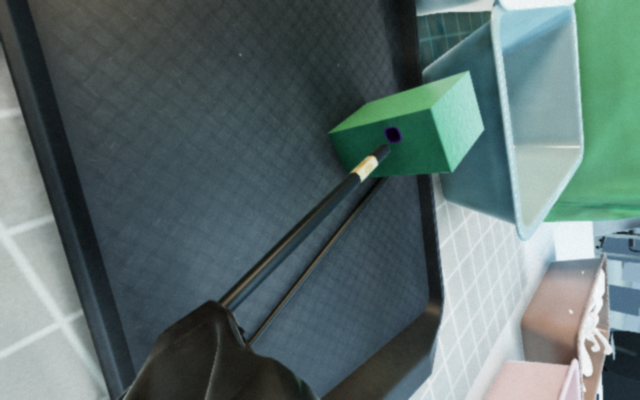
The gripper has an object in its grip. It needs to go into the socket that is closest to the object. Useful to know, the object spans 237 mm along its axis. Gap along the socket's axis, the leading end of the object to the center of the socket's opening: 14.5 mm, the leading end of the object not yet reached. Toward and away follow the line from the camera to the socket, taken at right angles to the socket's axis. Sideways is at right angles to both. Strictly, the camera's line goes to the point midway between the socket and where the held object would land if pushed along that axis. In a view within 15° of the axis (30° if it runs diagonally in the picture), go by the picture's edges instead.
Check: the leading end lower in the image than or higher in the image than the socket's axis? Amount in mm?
3 mm lower
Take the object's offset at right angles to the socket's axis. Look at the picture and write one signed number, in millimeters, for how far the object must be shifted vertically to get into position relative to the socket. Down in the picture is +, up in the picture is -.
-3 mm
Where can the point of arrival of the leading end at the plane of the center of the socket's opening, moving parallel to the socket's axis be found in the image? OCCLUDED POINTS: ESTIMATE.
(396, 137)
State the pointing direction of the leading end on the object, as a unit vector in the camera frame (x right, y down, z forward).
[0.59, -0.56, 0.58]
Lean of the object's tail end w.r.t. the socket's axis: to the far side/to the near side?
near side
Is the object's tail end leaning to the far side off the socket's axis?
no
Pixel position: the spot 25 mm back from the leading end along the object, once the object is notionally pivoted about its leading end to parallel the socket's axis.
(363, 169)
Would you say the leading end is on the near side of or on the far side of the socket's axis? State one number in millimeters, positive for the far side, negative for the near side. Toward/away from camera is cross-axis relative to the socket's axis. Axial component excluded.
0
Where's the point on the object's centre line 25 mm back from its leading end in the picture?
(365, 167)
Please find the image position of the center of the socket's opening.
(393, 134)
